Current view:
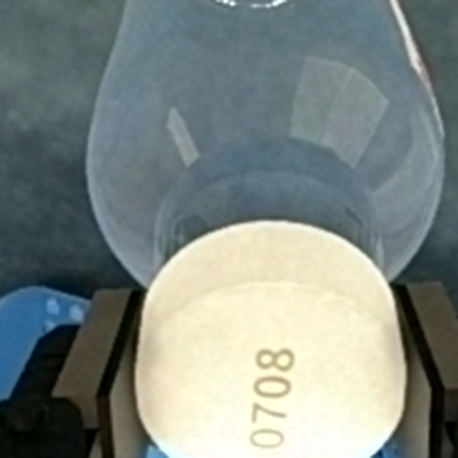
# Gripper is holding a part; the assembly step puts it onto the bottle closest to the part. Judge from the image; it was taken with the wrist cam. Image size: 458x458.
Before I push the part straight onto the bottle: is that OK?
Not yet. Move the part 2 mm closer to the camera. Then guide it straight on.
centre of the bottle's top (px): (269, 302)
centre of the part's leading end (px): (269, 322)
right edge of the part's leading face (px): (395, 319)
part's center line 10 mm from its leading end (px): (270, 368)
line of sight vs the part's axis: 38 deg
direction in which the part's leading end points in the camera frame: [-0.01, -0.62, 0.78]
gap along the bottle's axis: 2 mm
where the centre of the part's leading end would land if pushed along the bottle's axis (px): (269, 315)
